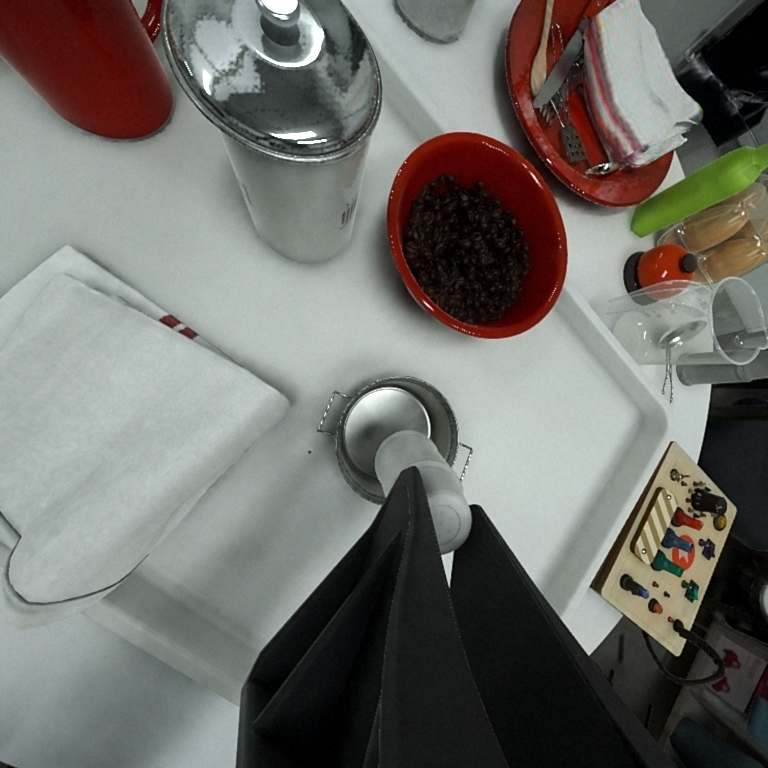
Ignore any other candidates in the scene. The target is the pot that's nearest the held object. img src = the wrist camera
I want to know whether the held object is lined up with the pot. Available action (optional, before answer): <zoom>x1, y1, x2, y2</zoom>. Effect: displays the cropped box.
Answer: <zoom>190, 320, 490, 620</zoom>
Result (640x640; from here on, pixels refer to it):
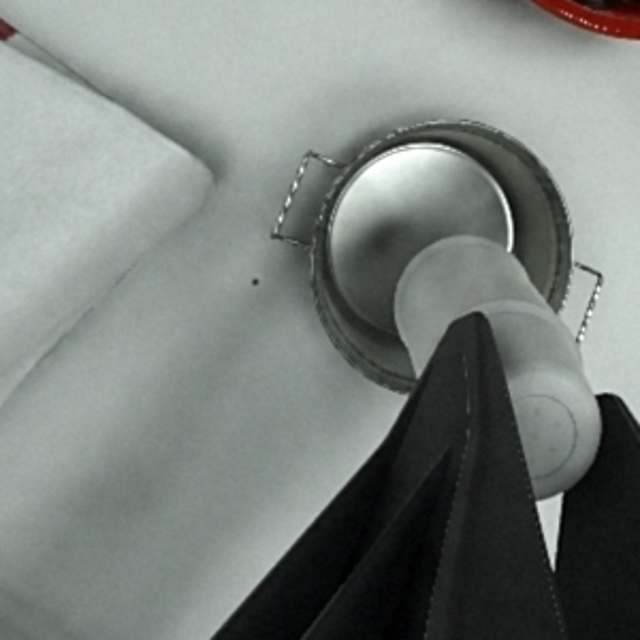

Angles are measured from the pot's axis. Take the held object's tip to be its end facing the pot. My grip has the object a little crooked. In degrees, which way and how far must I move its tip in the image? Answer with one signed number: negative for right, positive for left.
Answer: 9°

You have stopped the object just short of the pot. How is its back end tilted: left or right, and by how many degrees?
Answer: Left, 9°

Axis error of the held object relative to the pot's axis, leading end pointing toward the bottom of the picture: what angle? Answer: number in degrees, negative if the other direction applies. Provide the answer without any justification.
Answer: -5

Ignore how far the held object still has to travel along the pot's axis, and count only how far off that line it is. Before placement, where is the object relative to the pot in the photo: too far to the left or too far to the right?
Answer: It's too far to the left.

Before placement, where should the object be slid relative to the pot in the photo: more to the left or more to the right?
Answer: It should be slid more to the right.

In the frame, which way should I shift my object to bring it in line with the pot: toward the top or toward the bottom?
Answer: top

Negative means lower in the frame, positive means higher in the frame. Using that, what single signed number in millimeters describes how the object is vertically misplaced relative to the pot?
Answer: -11.7 mm

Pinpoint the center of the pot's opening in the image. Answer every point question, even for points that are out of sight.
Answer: (451, 257)

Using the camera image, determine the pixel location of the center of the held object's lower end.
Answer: (463, 303)

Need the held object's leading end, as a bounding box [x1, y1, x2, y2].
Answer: [394, 234, 530, 371]

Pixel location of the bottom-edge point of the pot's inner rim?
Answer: (451, 394)

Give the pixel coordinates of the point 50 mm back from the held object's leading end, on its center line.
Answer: (506, 384)

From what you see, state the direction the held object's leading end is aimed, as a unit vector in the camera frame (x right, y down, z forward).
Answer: [-0.10, -0.05, 0.99]

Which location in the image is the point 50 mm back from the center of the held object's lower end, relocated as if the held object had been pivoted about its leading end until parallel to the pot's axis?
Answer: (537, 364)

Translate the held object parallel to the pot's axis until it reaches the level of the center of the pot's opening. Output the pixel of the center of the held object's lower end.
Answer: (447, 290)
